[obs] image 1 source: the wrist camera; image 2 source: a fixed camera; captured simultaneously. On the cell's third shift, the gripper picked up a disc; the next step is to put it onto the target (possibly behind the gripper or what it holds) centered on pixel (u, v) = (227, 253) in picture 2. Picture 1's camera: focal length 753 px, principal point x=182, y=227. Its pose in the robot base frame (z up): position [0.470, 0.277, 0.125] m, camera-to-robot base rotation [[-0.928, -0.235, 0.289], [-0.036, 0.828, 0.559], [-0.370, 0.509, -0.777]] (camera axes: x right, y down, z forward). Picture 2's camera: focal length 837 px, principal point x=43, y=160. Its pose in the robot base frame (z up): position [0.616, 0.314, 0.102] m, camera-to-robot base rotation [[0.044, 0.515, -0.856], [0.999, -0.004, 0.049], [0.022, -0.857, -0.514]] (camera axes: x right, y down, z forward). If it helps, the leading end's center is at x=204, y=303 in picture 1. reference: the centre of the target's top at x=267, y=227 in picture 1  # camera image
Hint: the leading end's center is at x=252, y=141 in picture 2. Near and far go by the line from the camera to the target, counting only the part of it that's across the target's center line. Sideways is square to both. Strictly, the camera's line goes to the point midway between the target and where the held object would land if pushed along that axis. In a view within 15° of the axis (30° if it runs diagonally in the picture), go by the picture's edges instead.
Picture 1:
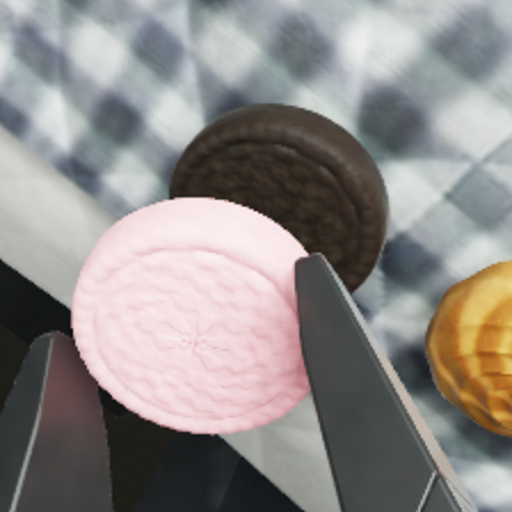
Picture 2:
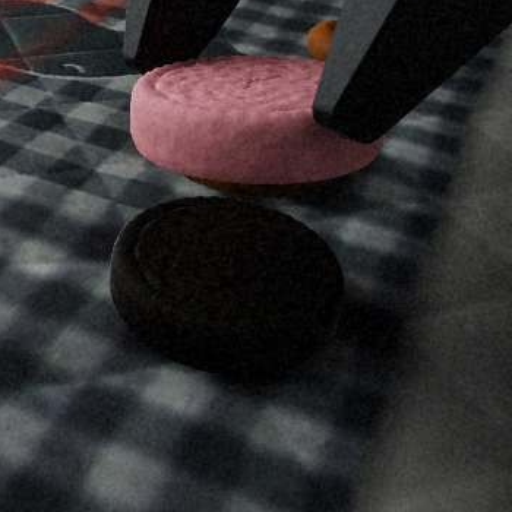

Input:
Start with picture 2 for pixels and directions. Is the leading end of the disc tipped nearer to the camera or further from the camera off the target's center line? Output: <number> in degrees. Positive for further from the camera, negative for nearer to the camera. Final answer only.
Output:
-10

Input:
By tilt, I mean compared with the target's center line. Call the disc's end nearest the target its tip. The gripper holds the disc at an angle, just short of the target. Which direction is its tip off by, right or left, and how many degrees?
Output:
Right, 7 degrees

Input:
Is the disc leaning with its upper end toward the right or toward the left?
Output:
Its upper end is leaning toward the left.

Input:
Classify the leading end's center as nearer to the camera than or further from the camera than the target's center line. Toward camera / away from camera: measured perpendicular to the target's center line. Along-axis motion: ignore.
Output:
Nearer

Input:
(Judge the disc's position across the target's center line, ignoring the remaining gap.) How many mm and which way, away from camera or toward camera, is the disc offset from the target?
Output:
2.9 mm toward the camera.

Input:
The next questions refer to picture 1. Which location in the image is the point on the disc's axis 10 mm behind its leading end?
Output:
x=194, y=342

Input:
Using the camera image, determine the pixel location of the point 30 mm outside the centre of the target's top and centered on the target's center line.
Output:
x=212, y=326

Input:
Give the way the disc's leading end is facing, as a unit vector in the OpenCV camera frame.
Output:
[0.18, -0.49, 0.85]

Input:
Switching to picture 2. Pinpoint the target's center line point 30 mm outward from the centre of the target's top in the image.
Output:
x=252, y=106

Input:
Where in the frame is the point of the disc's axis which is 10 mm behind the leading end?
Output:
x=255, y=81

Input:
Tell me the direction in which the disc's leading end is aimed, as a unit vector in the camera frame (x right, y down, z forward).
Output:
[0.05, 0.94, 0.34]

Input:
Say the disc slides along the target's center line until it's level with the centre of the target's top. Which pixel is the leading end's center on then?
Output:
x=231, y=264

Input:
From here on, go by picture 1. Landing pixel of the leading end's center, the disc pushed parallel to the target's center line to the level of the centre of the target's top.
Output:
x=251, y=223

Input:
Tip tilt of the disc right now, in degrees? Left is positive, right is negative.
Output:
+9°

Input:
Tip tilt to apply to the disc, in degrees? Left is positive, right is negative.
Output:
-9°

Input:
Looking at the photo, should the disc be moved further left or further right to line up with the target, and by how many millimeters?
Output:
Further right, 2.9 mm

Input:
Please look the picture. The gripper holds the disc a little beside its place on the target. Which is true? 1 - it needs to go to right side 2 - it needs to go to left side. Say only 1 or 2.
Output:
1
